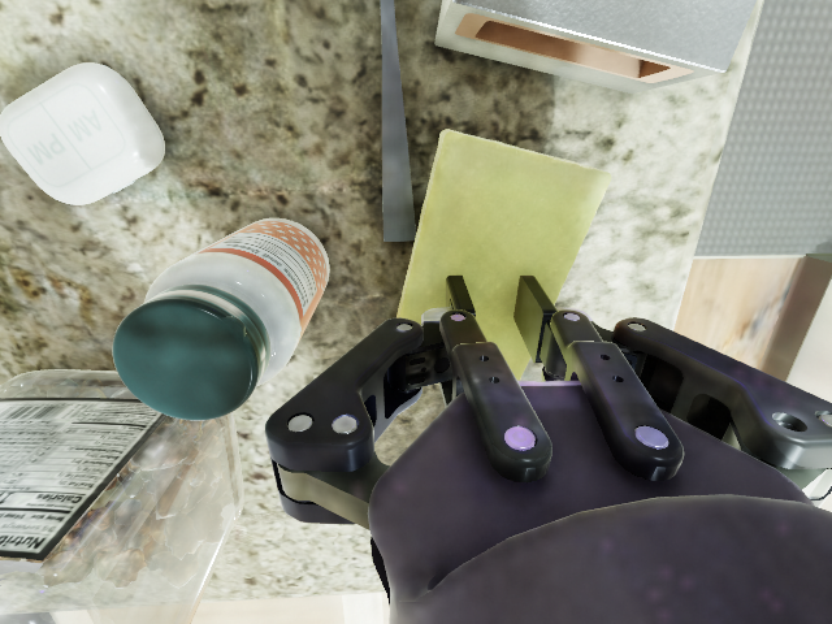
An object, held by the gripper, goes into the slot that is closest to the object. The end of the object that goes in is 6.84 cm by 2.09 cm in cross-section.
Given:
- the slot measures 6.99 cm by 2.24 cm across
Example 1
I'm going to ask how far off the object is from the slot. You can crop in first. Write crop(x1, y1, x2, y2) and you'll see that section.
crop(330, 0, 760, 430)
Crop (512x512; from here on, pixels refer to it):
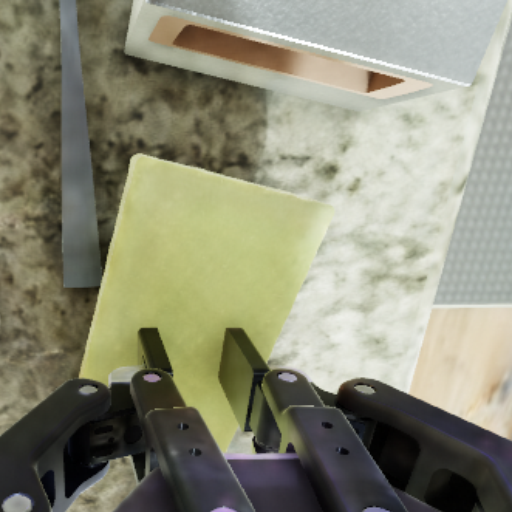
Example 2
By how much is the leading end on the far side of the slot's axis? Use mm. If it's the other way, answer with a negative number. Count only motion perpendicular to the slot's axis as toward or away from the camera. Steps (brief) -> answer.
Leading end at (233, 178), slot at (285, 61)
Gap along the axis ≈ 35.5 mm
Pushed straight in, it lands at (268, 54)
Its miss has a component of 4.9 px nearer to the camera
Scale that way ≈ 1.01 px/mm
Offset = 4.9 / 1.01 = 4.9 mm
=> -4.9
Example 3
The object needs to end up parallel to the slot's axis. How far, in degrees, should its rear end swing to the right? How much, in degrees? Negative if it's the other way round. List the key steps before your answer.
Leading end at (233, 178)
50 mm back along its center line: (186, 314)
If it were straight, that would be at (194, 320)
The difference has a component of 8.7 px to the left
At about 2.67 px/mm, that's 8.7 / 2.67 = 3.3 mm
Its rear end leans asin(3.3 / 50) = 4° that way, so its leading end points to the right
=> 4
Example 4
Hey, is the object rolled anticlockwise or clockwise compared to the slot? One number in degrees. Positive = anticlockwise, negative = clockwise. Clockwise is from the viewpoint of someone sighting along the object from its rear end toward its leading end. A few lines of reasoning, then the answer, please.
Across its leading end, its midline runs from (136, 152) to (326, 202)
Matched to the slot, that would run from (136, 152) to (325, 201)
So it's rolled about 1° anticlockwise
=> 1
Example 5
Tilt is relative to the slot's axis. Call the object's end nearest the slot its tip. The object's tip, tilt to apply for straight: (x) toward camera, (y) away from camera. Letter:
y
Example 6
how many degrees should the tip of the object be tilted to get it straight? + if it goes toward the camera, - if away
-5°
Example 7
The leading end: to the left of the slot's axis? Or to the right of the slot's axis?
Left
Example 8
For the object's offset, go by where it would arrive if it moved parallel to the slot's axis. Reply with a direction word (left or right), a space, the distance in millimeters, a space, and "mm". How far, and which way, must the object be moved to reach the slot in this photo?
right 5.7 mm
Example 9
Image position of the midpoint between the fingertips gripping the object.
(186, 353)
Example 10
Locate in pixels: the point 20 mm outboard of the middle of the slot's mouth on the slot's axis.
(265, 132)
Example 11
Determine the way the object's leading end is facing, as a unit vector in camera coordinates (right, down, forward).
[0.23, -0.86, -0.46]
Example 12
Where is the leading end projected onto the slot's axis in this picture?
(250, 182)
